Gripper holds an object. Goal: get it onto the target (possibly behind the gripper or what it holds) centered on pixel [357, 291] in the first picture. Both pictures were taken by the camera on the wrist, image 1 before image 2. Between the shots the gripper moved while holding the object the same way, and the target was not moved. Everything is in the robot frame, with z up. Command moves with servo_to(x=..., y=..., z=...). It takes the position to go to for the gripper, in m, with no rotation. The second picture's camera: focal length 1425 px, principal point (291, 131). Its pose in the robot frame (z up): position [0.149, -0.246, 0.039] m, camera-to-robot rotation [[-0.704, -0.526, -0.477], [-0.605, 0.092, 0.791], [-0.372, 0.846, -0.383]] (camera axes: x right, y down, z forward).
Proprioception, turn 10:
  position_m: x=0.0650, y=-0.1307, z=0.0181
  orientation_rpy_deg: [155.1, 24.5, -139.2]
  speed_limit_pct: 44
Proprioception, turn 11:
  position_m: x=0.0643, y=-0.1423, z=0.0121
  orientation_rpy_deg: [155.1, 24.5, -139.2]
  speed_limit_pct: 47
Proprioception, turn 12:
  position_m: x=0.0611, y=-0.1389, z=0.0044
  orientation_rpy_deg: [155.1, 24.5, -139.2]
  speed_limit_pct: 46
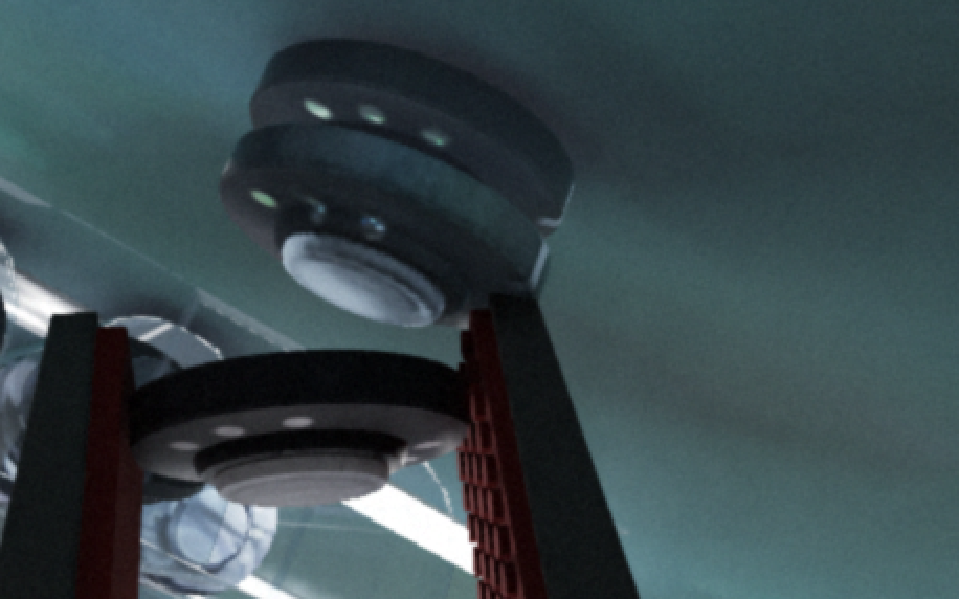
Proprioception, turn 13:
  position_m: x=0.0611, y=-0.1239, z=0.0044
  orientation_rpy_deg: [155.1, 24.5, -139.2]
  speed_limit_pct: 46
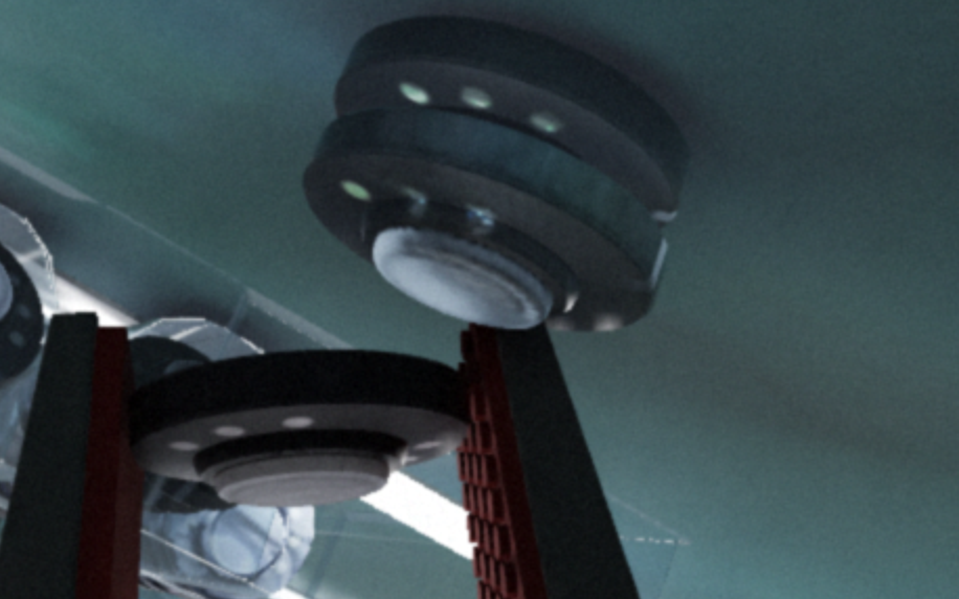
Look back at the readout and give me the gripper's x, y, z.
x=0.0611, y=-0.1239, z=0.0044
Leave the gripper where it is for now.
servo_to(x=0.0611, y=-0.1239, z=0.0044)
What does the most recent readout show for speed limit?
46%
